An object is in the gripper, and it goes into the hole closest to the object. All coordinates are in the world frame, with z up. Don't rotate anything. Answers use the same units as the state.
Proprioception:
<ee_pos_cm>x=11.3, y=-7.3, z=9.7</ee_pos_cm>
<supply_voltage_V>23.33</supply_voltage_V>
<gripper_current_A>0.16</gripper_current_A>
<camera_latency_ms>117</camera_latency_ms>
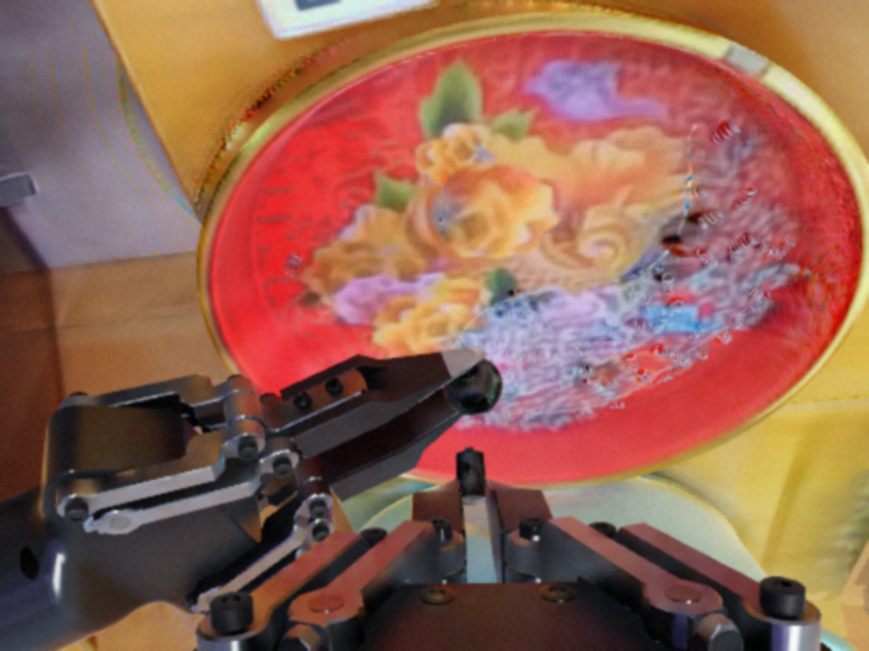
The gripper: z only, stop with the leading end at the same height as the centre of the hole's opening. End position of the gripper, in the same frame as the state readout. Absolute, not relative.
x=11.3, y=-7.3, z=8.1
